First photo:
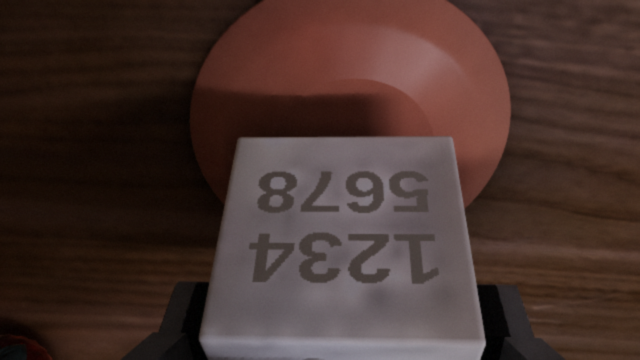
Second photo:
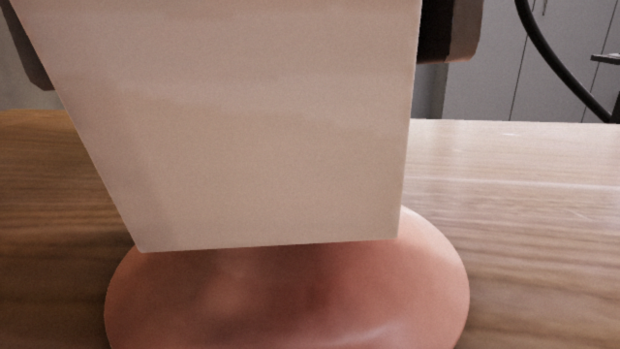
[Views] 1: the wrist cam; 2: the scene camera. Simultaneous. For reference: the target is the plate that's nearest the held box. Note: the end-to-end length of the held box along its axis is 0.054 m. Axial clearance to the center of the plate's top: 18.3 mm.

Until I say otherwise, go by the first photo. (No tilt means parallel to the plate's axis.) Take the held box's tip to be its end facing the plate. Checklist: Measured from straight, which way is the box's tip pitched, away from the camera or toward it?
The tip is pitched 12° toward the camera.

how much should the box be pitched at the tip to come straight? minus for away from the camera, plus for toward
-12°

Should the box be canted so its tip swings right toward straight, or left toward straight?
Left

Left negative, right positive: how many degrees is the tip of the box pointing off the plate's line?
4°

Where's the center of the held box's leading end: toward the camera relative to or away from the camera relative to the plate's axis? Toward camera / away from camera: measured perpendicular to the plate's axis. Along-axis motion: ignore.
away

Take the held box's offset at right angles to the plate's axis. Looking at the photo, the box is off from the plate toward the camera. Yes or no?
No

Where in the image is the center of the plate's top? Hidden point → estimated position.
[351, 154]

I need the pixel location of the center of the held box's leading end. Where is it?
[345, 202]

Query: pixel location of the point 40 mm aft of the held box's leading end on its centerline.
[343, 337]

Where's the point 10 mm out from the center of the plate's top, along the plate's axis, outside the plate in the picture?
[352, 174]

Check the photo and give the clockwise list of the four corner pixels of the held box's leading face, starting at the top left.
[237, 135], [453, 134], [431, 256], [263, 255]

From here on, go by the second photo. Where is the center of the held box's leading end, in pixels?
[276, 172]

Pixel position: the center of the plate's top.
[289, 225]

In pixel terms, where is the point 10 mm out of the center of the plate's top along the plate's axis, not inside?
[288, 194]

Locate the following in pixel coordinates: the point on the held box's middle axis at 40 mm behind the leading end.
[249, 4]

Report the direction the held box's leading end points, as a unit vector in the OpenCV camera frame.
[0.07, 0.81, 0.58]

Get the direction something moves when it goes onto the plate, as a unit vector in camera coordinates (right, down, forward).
[0.01, 0.92, 0.39]

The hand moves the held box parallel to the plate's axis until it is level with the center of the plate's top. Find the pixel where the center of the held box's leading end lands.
[279, 232]

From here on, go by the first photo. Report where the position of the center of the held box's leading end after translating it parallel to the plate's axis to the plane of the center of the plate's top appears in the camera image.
[342, 165]

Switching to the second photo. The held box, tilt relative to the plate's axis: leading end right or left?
right
